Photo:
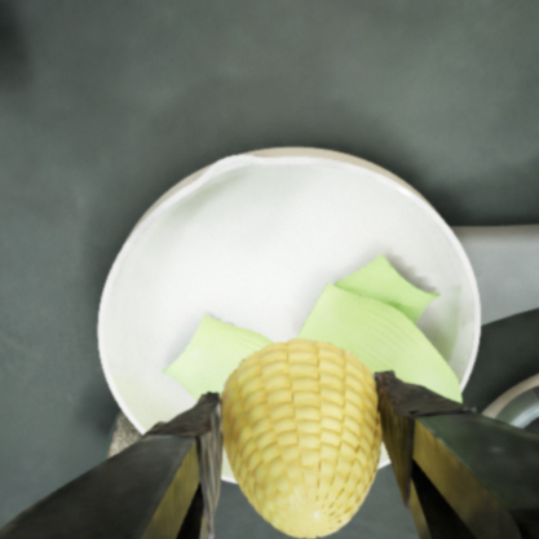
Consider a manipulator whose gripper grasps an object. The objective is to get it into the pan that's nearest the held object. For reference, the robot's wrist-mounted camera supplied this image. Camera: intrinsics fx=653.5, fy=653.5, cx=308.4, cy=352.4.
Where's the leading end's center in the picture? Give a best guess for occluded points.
(300, 403)
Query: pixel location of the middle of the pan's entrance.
(292, 349)
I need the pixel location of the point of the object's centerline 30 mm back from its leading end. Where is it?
(309, 492)
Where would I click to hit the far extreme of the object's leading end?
(306, 463)
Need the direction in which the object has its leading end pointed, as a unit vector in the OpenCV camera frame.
[-0.07, -0.54, 0.84]
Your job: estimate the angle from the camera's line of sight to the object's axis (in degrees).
37°
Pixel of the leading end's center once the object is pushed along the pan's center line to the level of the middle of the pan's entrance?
(291, 316)
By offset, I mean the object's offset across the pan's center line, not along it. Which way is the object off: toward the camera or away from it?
Toward the camera, 11.5 mm.
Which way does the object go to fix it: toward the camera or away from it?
Away from the camera, 11.5 mm.
